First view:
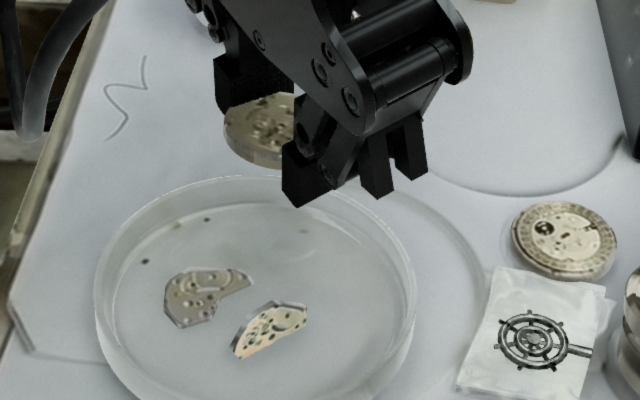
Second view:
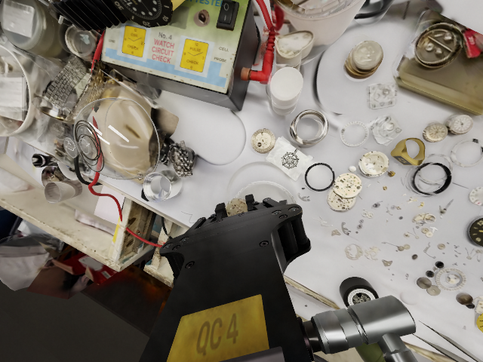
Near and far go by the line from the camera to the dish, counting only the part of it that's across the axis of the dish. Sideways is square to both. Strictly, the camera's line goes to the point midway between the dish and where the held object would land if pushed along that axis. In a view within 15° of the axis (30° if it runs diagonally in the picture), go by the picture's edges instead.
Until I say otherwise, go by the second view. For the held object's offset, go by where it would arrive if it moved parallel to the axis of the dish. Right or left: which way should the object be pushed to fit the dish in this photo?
It should be pushed to the right.
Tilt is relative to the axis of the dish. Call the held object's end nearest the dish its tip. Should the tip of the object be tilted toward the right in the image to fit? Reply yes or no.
no
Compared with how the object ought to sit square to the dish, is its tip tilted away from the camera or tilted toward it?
Away from the camera
